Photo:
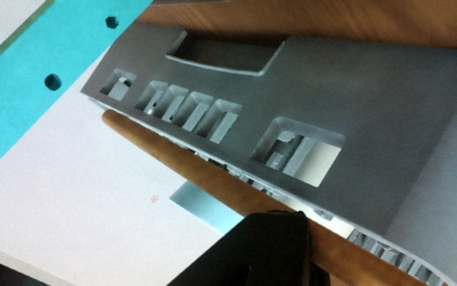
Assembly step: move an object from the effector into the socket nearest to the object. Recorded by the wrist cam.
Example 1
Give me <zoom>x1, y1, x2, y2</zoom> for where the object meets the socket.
<zoom>0, 0, 150, 150</zoom>
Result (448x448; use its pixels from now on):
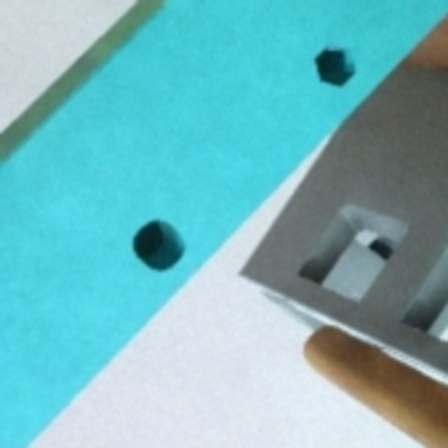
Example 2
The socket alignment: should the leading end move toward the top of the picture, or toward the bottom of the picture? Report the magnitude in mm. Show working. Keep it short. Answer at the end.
Leading end at [327, 350], socket at [159, 245]
Gap along the axis ≈ 124.6 mm
Pushed straight in, it lands at [132, 247]
Its miss has a component of 0.1 px toward the bottom of the picture
Scale that way ≈ 4.81 px/mm
Offset = 0.1 / 4.81 = 0.0 mm
Final answer: 0.0 mm
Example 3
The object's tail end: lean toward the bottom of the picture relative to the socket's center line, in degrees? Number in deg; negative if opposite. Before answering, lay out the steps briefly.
Leading end at [327, 350]
30 mm back along its center line: [405, 397]
If it were straight, that would be at [407, 392]
The difference has a component of 4.6 px toward the bottom of the picture
At about 8.06 px/mm, that's 4.6 / 8.06 = 0.6 mm
Its tail end leans asin(0.6 / 30) = 1° that way, so its leading end points toward the top of the picture
Final answer: 1
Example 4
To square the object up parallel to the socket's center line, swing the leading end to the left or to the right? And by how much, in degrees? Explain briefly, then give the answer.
Leading end at [327, 350]
30 mm back along its center line: [405, 397]
If it were straight, that would be at [407, 392]
The difference has a component of 2.9 px to the left
At about 7.9 px/mm, that's 2.9 / 7.9 = 0.4 mm
Its tail end leans asin(0.4 / 30) = 1° that way, so its leading end points to the right
Final answer: 1 deg left
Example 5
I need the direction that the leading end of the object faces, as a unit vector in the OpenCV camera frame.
[-0.51, -0.23, 0.83]
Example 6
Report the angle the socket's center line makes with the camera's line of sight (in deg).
14
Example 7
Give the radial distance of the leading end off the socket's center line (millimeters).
5.4
